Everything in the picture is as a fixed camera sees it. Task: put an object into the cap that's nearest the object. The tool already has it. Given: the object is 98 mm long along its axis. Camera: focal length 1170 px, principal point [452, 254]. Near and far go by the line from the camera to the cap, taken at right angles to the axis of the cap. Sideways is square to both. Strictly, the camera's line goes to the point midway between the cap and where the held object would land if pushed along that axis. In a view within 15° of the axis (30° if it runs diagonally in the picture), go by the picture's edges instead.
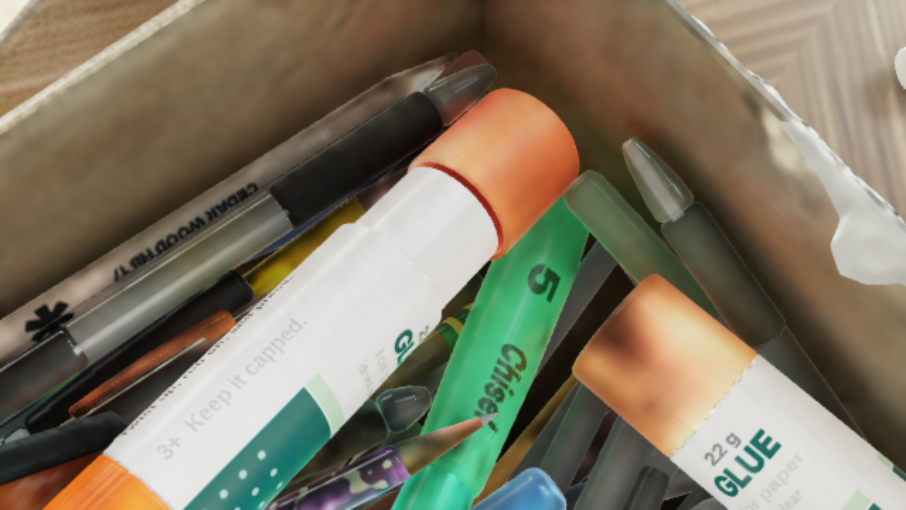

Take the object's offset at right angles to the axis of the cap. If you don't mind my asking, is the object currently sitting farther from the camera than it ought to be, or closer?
closer

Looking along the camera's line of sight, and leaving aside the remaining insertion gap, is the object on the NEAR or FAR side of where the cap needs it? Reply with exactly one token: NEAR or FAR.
NEAR
